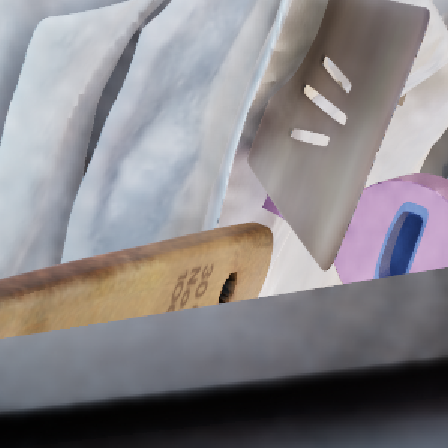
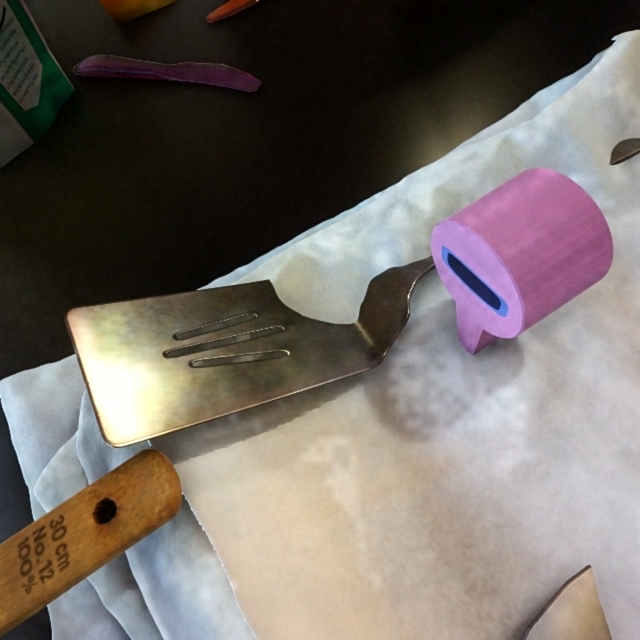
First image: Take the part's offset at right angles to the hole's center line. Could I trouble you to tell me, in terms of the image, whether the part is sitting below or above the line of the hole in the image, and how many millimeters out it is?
Above, 8 mm

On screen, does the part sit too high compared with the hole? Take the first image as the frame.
Yes

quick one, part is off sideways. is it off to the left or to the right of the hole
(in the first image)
to the left

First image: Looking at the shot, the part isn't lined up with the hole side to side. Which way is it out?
Left

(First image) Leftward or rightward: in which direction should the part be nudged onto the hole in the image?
Rightward

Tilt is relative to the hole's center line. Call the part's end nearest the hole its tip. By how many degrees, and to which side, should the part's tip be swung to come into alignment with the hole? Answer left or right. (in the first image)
2 degrees, left

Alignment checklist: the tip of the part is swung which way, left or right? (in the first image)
right

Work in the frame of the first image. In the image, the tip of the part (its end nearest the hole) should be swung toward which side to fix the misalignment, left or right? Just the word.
left
